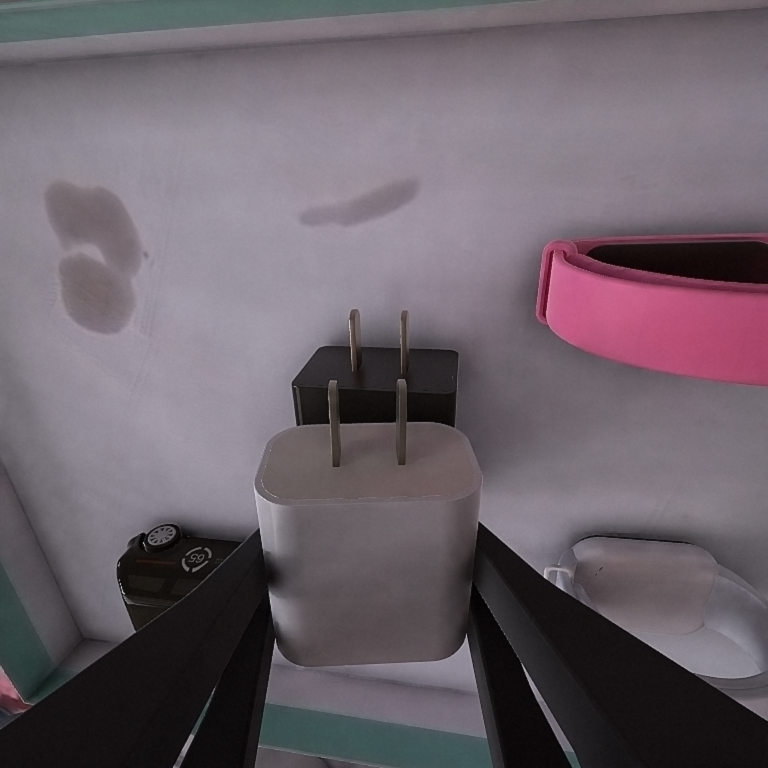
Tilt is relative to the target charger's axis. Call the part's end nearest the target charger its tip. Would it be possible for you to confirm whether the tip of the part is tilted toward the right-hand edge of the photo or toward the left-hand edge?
It is tilted toward the left-hand edge.
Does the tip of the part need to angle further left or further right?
Further right
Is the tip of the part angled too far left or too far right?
Too far left
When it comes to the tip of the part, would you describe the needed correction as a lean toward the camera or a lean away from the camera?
Toward
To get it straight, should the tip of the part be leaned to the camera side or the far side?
Lean it 4° to the camera side.
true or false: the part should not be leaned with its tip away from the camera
true
